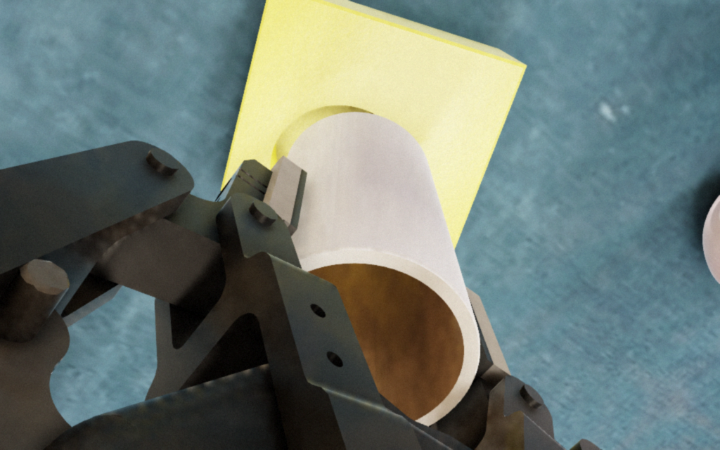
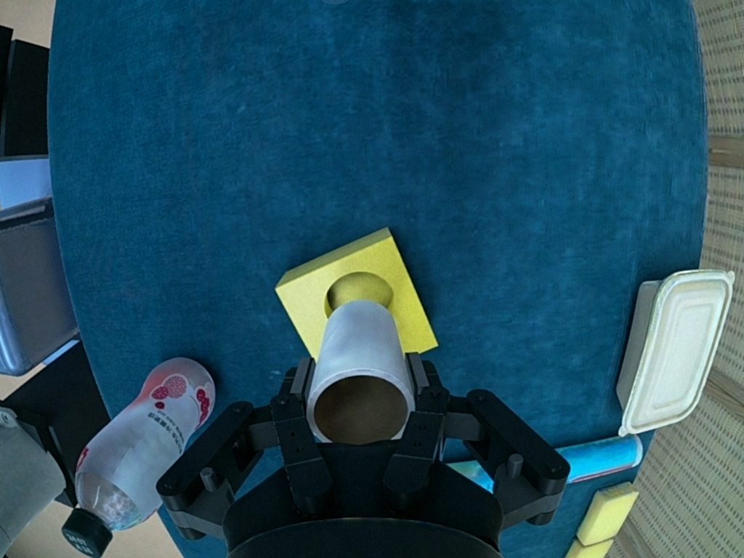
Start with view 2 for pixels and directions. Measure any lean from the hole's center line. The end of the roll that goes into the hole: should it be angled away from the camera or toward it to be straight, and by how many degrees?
Toward the camera, 2°
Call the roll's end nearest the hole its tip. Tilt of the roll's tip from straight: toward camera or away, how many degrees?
Away, 2°
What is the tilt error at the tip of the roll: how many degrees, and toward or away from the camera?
2° away from the camera
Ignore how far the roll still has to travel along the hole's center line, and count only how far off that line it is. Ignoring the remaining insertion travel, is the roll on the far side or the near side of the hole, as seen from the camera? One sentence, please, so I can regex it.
It is on the far side.
